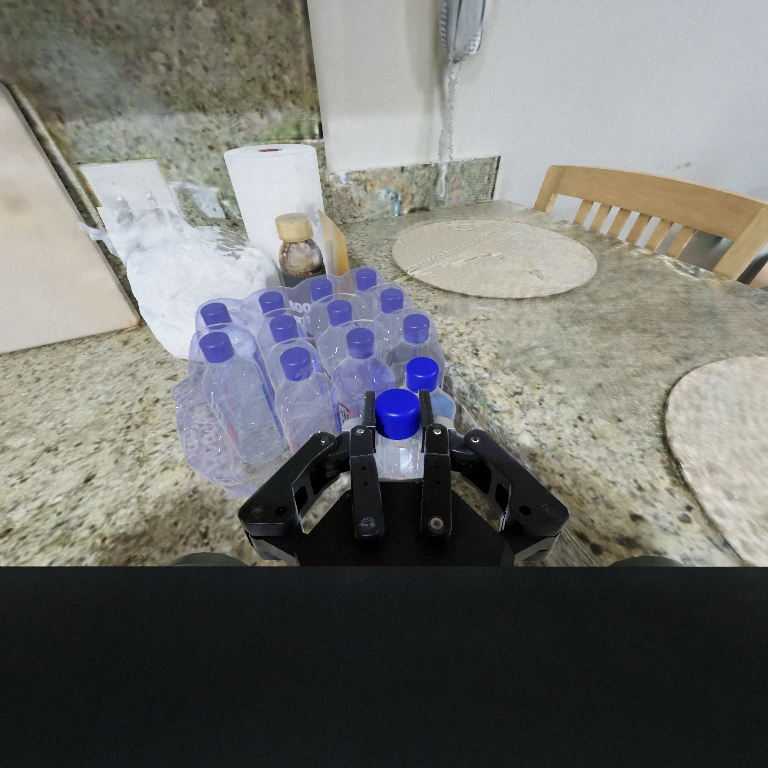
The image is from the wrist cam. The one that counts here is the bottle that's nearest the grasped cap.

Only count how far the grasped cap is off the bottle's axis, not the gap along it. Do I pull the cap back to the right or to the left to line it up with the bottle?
left
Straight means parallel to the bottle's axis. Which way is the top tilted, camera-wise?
Away from the camera.
